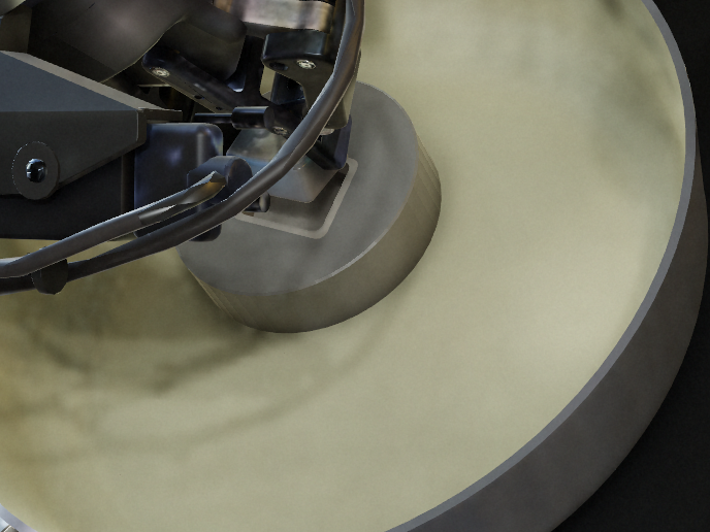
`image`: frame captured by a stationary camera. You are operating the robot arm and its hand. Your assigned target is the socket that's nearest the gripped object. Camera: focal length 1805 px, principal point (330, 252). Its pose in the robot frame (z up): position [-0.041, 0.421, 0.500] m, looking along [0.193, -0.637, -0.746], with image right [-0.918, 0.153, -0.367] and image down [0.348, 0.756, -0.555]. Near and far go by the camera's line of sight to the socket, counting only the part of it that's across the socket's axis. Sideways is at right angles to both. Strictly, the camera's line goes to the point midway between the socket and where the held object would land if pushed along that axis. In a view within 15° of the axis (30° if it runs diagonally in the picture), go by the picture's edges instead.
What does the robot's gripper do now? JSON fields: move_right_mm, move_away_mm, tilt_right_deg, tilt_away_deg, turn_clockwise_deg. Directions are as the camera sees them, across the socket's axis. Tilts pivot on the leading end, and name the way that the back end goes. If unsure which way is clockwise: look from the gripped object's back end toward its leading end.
{"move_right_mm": -2.2, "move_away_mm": 1.9, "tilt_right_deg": -13, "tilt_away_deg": -12, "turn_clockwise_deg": 0}
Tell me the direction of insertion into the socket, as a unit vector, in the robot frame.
[0.00, 0.00, -1.00]
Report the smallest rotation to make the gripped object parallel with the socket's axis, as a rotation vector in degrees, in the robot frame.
[-15, 9, 0]
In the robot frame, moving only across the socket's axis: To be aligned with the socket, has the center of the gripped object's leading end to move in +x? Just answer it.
yes
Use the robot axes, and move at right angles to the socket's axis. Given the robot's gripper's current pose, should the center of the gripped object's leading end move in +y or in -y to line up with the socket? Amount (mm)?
-y, 1.2 mm
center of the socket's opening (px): (291, 181)
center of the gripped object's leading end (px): (289, 168)
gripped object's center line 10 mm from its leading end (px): (282, 145)
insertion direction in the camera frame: [0.37, 0.56, 0.75]
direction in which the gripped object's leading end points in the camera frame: [0.24, 0.78, 0.57]
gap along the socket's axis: 8.0 mm
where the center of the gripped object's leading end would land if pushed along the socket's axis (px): (298, 181)
